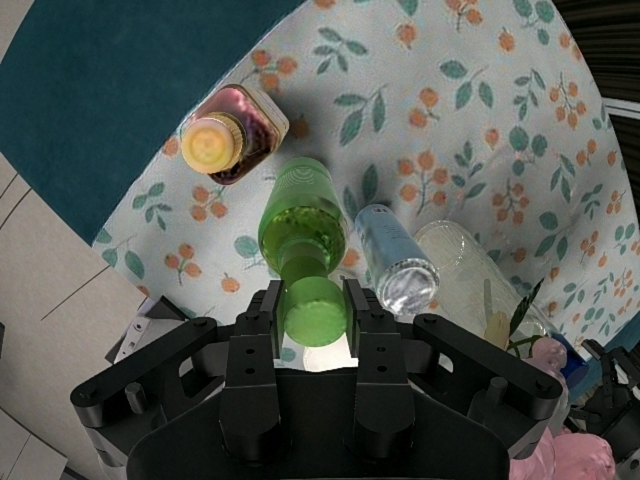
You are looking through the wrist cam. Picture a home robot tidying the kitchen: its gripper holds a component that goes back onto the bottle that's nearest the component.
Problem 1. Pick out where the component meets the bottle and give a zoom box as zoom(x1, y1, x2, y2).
zoom(230, 220, 360, 350)
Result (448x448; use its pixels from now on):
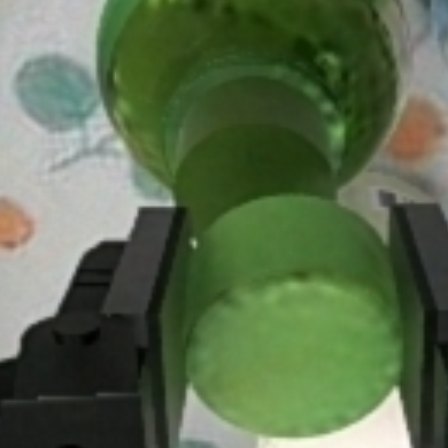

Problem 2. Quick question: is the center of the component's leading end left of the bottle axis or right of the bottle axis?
right

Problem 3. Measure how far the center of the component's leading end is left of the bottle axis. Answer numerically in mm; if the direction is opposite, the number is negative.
-4.8
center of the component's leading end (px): (289,282)
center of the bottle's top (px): (254,195)
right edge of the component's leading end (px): (393,277)
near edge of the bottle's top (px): (252,122)
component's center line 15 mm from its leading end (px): (294,349)
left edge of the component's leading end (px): (185,285)
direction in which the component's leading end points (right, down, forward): [-0.06, -0.42, 0.91]
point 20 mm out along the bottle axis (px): (255,267)
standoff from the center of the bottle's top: 23.6 mm
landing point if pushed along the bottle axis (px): (285,196)
